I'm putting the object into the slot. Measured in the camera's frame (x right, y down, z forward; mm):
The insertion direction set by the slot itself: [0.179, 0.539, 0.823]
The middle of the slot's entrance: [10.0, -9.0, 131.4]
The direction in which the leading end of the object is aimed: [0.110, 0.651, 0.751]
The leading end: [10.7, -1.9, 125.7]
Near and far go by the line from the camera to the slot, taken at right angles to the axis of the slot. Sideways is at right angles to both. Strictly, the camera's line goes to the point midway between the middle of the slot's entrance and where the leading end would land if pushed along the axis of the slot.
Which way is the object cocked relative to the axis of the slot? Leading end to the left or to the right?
left
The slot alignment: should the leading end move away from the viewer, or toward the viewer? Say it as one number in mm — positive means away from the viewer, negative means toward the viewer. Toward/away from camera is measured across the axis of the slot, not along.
9
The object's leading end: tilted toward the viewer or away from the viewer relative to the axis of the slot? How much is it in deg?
toward, 7.2°
